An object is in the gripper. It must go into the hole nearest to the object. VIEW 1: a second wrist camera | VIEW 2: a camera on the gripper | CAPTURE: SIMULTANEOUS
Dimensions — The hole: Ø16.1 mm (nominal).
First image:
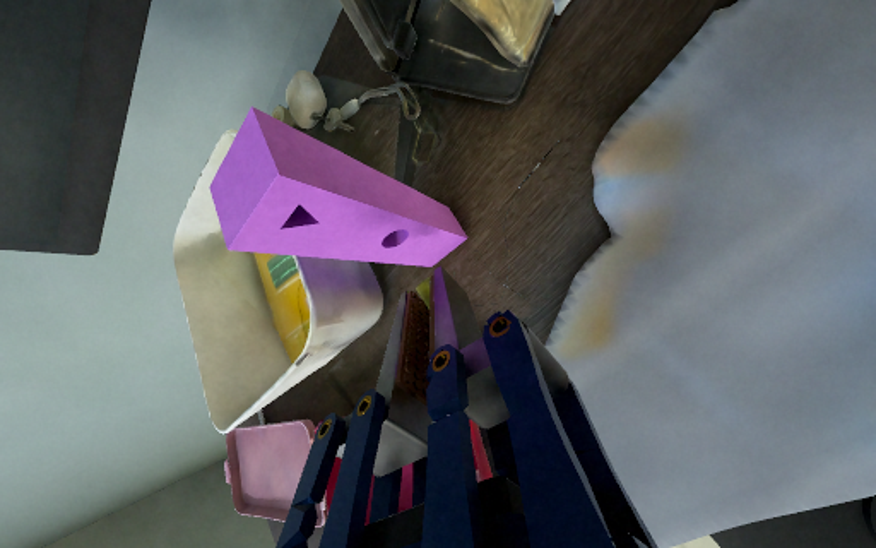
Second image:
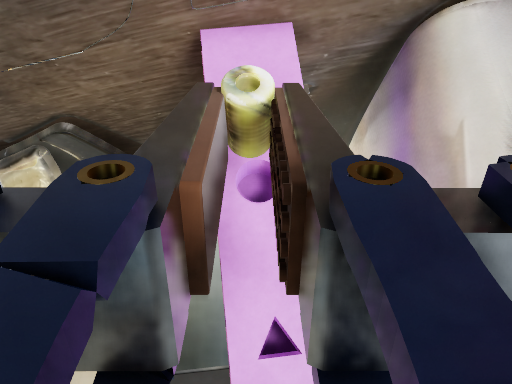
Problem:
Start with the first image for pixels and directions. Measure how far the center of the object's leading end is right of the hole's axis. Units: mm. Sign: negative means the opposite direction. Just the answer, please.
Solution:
3
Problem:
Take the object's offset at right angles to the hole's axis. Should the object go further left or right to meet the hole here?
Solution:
left
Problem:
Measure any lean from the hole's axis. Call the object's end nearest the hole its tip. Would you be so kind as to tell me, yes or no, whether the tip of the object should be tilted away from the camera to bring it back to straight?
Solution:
Yes
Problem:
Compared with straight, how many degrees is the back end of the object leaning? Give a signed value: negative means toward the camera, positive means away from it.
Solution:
+10°
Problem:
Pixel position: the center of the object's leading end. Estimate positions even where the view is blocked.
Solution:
[425, 280]
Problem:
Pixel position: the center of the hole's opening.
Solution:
[395, 239]
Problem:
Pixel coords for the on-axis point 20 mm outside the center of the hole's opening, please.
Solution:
[411, 269]
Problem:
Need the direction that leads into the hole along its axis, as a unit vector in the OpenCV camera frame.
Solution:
[-0.47, -0.83, 0.29]
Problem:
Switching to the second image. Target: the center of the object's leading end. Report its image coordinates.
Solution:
[249, 140]
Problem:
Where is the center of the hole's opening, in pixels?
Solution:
[258, 180]
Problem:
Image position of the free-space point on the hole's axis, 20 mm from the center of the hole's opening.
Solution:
[259, 158]
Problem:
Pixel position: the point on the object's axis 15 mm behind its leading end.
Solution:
[248, 105]
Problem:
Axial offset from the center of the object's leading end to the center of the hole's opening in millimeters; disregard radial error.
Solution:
29 mm
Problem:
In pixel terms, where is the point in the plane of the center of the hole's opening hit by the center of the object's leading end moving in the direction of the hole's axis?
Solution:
[249, 176]
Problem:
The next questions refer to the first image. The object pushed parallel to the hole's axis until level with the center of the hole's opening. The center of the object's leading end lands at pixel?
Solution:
[401, 236]
